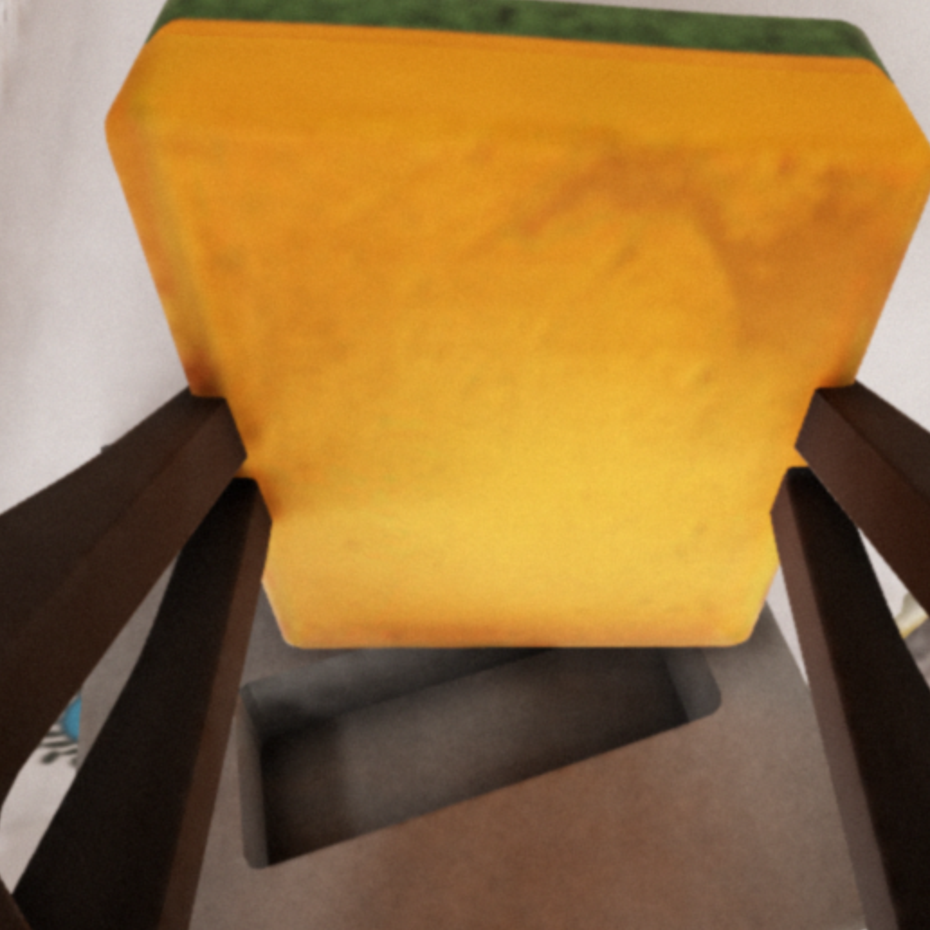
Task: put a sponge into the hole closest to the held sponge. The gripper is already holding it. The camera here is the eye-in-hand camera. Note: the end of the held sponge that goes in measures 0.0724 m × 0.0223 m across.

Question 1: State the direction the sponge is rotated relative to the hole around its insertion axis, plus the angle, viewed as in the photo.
clockwise, 15°

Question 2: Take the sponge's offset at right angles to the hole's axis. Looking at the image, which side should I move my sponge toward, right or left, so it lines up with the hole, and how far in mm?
Left, 5.9 mm

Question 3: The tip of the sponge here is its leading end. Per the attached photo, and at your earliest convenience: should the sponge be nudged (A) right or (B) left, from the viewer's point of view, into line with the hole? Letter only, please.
B

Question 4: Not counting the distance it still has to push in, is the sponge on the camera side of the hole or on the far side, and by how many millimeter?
On the far side, 13.0 mm.

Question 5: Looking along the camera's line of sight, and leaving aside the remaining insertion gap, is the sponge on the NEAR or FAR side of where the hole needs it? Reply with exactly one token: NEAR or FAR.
FAR

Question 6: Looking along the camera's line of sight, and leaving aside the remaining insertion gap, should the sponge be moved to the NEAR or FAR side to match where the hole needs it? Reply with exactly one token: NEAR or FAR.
NEAR
